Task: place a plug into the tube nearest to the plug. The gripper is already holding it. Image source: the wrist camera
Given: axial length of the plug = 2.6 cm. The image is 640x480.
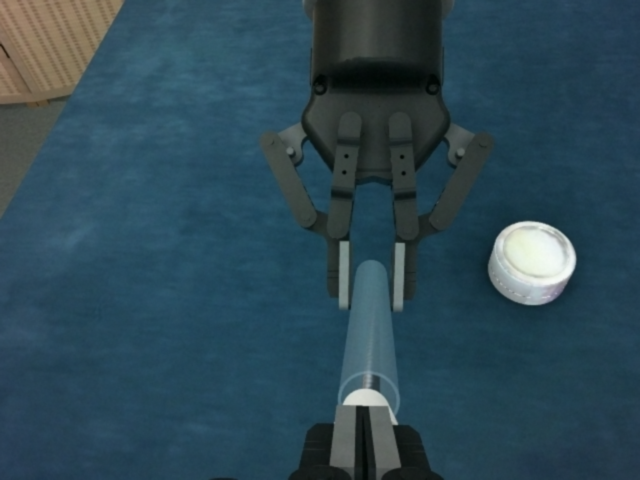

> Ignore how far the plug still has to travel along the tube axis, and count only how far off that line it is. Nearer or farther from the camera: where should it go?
farther
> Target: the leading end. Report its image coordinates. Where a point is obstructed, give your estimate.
(365, 411)
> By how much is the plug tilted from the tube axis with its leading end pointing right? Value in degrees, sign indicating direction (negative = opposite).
-1
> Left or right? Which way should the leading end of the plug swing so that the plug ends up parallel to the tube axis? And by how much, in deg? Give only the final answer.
1 degree right
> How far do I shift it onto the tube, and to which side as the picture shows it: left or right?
0.9 mm to the right
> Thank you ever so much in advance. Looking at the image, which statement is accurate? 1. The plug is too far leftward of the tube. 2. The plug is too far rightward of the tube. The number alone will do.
1
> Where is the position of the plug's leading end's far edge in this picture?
(365, 435)
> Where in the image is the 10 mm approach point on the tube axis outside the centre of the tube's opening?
(368, 414)
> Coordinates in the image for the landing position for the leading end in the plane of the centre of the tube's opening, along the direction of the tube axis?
(366, 392)
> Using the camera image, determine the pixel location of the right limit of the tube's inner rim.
(396, 402)
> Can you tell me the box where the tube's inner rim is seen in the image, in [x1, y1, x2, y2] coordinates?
[341, 375, 395, 426]
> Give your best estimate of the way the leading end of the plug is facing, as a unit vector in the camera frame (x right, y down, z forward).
[0.08, -0.07, 0.99]
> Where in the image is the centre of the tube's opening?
(368, 401)
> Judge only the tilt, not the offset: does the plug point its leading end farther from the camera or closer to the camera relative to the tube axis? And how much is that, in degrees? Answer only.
5 degrees farther
